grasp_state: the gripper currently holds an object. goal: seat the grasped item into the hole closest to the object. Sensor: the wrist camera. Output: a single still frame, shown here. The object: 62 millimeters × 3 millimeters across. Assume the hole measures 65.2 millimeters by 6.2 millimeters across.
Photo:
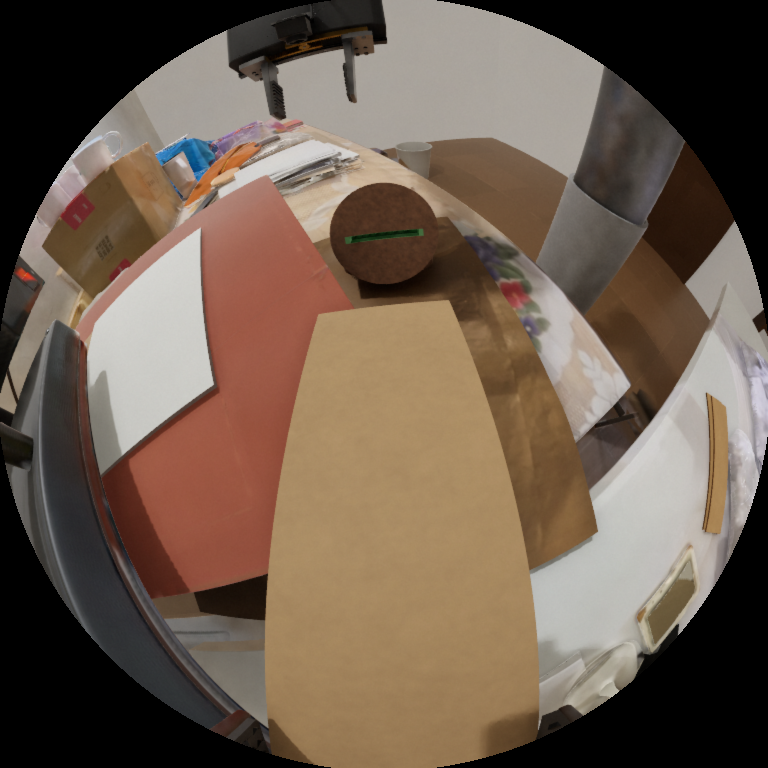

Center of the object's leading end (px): (383, 308)
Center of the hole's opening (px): (384, 235)
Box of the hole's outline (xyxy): [349, 229, 419, 243]
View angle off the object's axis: 32 degrees
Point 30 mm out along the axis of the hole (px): (383, 242)
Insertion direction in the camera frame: [0.01, -0.69, 0.73]
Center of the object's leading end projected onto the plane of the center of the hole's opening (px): (384, 240)
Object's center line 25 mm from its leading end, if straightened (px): (382, 337)
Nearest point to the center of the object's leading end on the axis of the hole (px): (382, 299)

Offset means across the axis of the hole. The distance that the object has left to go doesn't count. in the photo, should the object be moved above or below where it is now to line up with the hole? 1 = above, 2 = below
1

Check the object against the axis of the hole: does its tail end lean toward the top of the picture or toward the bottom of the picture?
Down

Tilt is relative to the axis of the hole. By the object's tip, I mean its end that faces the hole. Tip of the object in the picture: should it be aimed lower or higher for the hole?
lower

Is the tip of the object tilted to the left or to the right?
The tip is tilted to the left.
